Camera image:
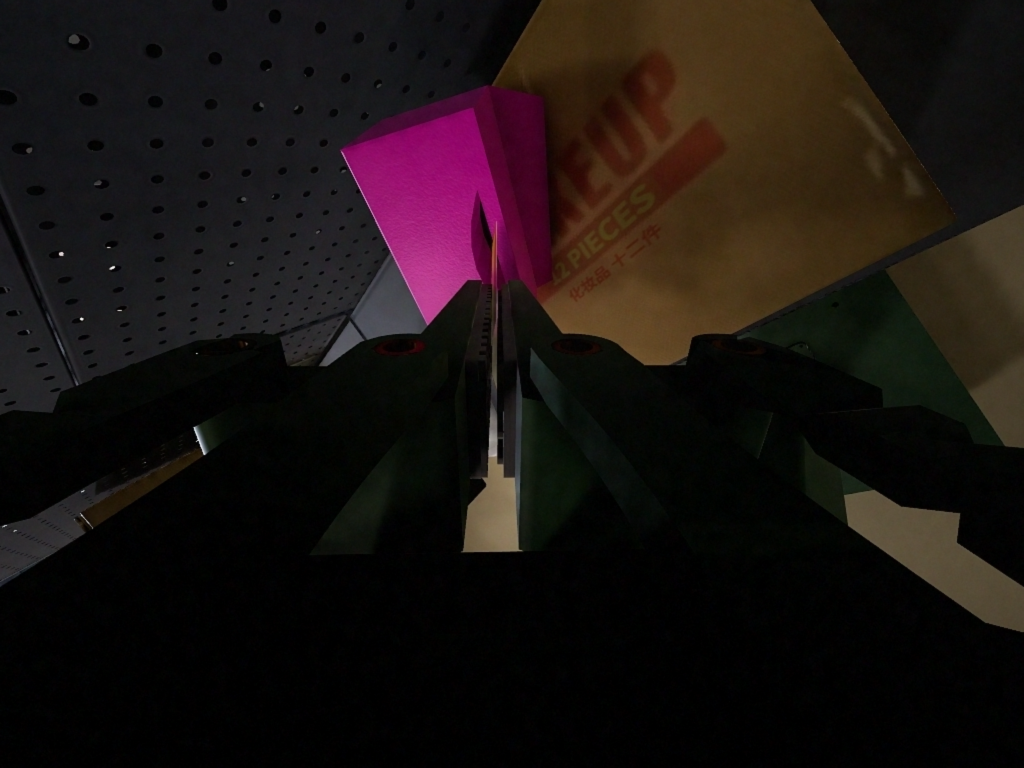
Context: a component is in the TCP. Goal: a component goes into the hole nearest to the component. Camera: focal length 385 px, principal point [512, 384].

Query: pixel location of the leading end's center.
[506, 284]

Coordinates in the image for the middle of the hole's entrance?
[487, 265]

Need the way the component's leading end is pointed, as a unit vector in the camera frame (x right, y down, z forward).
[-0.02, -0.76, 0.65]

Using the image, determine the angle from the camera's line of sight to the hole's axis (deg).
28°

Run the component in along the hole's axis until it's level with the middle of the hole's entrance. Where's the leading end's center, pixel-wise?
[506, 278]

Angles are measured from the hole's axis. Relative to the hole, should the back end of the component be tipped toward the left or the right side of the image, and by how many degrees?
Toward the left side, 5 degrees

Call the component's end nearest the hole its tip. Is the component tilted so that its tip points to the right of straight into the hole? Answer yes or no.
no

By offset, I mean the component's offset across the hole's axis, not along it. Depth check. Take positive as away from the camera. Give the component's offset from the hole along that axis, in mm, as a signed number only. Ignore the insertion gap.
+4

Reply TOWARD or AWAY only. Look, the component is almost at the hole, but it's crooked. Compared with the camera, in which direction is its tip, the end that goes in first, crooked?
TOWARD

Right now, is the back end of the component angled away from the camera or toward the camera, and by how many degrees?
Away from the camera, 5 degrees

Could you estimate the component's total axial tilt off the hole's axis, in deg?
7°
